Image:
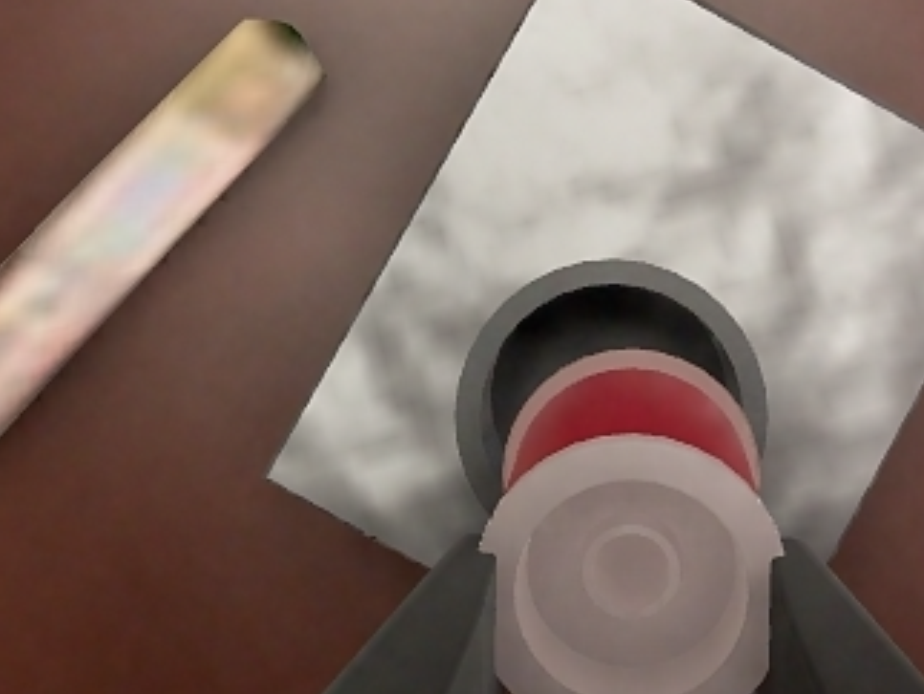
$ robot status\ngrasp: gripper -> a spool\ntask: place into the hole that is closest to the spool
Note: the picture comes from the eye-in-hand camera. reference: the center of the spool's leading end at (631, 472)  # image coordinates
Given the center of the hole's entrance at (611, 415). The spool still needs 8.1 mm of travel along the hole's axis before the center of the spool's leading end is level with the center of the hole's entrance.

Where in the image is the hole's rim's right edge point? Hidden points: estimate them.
(743, 415)
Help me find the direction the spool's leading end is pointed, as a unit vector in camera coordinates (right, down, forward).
[0.01, -0.10, 1.00]
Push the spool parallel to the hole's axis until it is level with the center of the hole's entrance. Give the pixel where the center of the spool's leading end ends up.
(628, 457)
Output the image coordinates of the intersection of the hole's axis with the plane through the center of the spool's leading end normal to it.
(613, 427)
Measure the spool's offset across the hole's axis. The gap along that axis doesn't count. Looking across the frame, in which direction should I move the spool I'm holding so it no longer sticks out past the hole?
To the left.
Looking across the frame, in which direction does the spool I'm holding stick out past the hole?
To the right.
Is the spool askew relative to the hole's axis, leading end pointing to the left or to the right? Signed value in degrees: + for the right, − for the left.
2
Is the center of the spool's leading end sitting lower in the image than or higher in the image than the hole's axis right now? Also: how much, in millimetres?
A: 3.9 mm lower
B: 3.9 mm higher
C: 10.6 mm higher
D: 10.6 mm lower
A
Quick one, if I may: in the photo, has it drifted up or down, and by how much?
Down, 3.9 mm
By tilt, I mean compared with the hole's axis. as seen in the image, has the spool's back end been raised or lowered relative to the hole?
it's been lowered.
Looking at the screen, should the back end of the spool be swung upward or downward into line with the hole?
upward
